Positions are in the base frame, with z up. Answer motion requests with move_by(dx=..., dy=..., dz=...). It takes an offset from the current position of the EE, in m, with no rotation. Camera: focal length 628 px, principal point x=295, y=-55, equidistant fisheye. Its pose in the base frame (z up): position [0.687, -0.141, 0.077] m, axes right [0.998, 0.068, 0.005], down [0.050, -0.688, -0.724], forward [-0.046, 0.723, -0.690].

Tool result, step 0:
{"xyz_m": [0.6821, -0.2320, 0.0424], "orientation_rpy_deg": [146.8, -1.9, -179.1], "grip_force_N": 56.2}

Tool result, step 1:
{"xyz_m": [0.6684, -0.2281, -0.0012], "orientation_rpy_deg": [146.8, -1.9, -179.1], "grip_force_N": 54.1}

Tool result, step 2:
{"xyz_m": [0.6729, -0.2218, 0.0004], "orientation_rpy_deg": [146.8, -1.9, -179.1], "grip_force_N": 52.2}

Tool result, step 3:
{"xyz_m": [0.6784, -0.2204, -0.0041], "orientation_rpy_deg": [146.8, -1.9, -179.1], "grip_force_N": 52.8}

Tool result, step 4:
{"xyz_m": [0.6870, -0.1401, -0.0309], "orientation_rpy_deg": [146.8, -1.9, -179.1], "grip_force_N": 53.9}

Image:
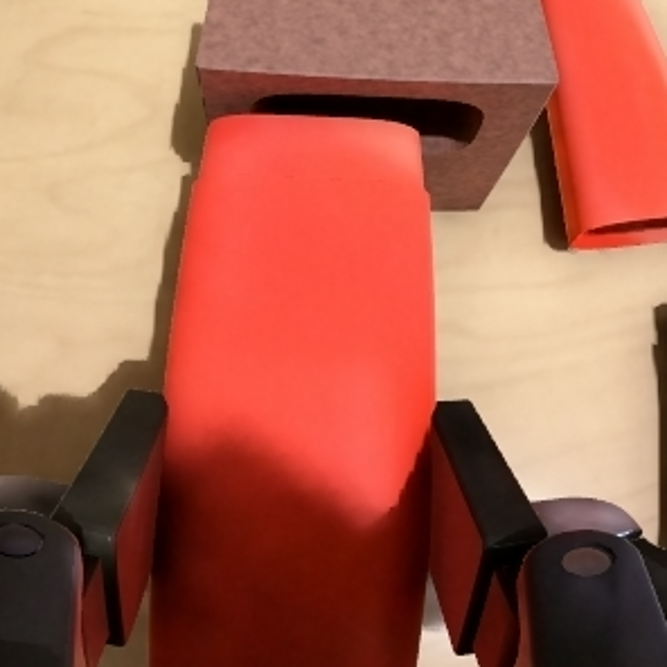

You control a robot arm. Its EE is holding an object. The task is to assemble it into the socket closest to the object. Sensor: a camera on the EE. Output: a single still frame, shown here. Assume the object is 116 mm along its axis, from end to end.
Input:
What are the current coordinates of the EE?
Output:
[0.6870, -0.1401, -0.0309]
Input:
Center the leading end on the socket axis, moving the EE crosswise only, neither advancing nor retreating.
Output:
move_by(dx=0.0103, dy=0.0000, dz=0.0000)
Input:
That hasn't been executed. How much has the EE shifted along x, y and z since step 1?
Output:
[0.0186, 0.0880, -0.0297]
